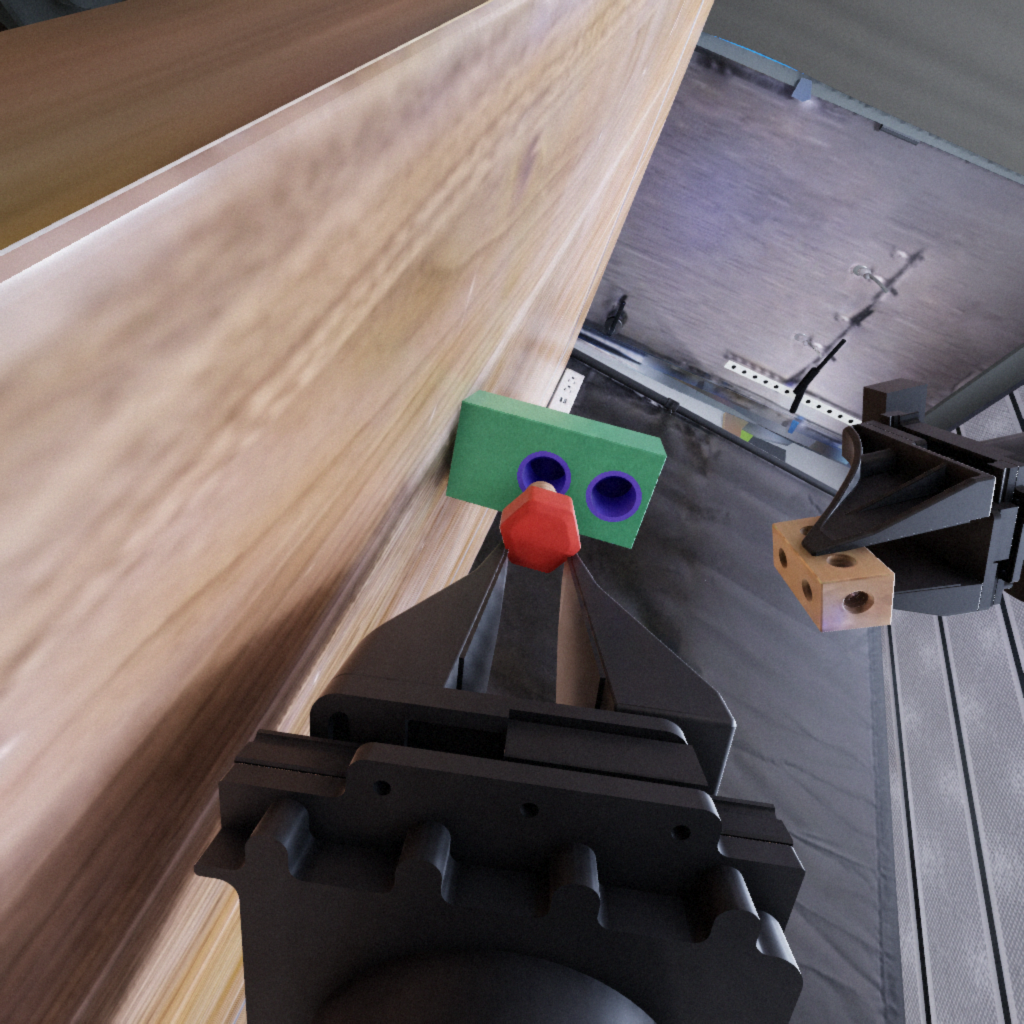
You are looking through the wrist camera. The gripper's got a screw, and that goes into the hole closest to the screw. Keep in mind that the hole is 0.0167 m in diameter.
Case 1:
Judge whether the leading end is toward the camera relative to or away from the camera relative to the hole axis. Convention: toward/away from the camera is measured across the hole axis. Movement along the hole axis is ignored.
away
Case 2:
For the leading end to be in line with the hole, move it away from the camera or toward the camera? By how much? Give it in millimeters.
toward, 4.4 mm
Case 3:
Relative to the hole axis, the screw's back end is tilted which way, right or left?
right
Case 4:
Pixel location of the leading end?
(540, 495)
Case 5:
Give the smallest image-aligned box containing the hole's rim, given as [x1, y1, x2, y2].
[522, 456, 565, 497]
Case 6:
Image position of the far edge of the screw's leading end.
(535, 509)
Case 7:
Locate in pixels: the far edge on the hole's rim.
(536, 496)
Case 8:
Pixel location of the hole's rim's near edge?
(551, 457)
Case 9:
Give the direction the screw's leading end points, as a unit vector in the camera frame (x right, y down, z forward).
[0.06, -0.42, 0.90]
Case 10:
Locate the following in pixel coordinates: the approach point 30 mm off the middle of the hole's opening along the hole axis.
(532, 507)
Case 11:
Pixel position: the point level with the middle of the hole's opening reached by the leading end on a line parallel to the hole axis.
(543, 488)
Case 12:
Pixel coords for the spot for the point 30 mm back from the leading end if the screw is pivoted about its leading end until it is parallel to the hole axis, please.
(527, 529)
